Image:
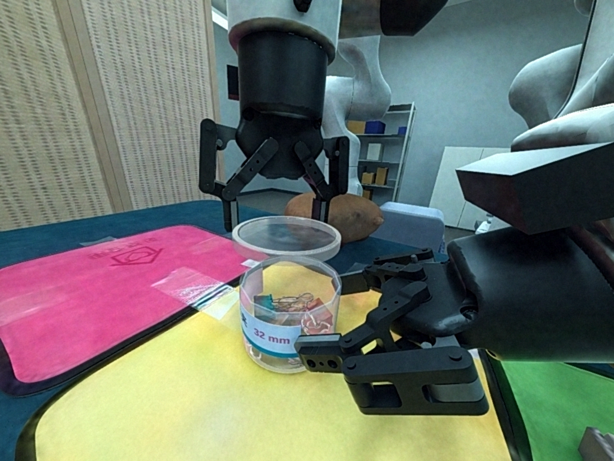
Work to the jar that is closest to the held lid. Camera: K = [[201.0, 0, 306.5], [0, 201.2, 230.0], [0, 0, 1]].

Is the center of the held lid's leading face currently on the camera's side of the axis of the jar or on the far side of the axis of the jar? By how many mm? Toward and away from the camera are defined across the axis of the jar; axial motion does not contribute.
Far side, 15 mm

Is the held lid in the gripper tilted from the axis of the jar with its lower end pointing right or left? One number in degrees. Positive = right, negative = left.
-1

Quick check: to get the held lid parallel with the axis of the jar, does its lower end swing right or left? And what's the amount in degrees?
Right, 1°
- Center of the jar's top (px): x=291, y=278
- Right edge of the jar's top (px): x=338, y=279
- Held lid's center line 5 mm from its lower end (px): x=287, y=235
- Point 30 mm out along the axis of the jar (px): x=292, y=250
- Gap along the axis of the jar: 33 mm
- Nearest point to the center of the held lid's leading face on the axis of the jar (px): x=292, y=246
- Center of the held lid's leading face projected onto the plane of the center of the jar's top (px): x=286, y=270
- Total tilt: 1°
